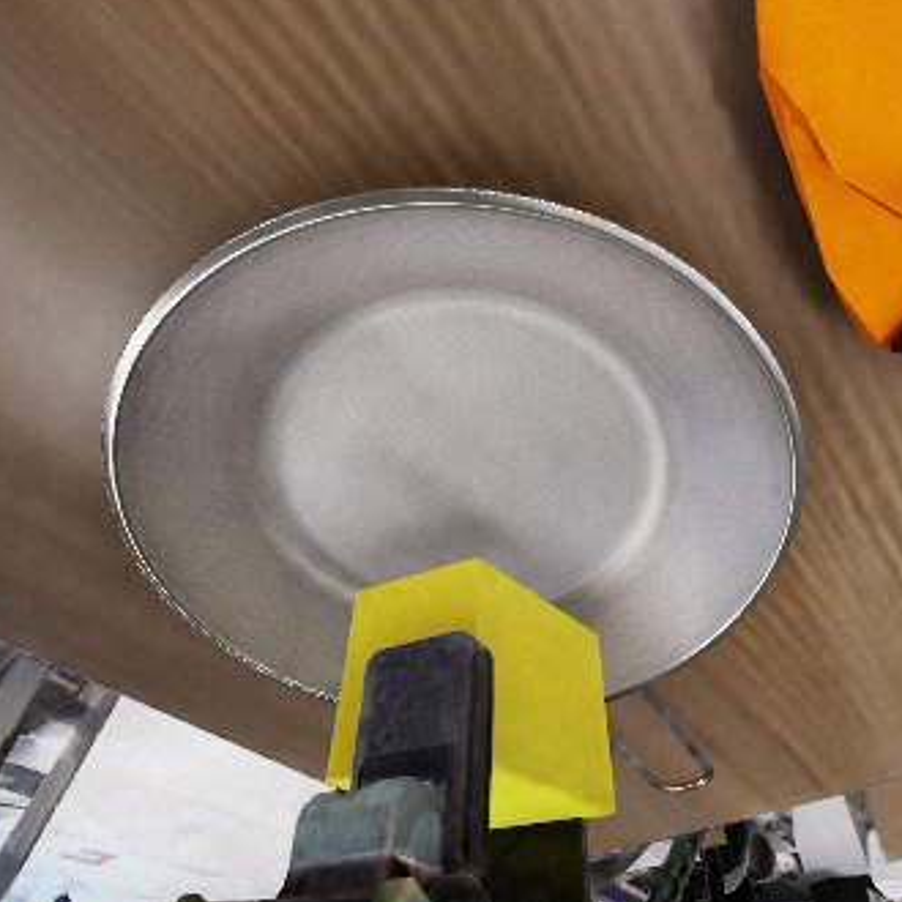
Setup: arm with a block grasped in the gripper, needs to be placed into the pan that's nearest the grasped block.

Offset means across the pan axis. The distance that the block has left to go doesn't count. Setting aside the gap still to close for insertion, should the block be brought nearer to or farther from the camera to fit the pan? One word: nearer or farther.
nearer
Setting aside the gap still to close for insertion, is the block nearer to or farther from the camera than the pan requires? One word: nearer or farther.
farther
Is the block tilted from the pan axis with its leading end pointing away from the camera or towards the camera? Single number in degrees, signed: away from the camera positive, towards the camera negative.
-6
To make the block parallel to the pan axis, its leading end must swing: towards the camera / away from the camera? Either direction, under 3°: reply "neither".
Away
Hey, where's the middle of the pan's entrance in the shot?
(458, 557)
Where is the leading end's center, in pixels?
(482, 613)
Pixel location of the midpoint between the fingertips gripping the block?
(490, 697)
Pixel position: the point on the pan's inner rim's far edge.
(456, 716)
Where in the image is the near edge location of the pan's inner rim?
(462, 210)
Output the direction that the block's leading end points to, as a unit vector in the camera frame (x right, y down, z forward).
[0.01, -0.81, 0.58]
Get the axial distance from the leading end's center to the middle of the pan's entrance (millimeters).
6.0 mm
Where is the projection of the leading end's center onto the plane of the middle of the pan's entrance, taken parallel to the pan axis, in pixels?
(483, 592)
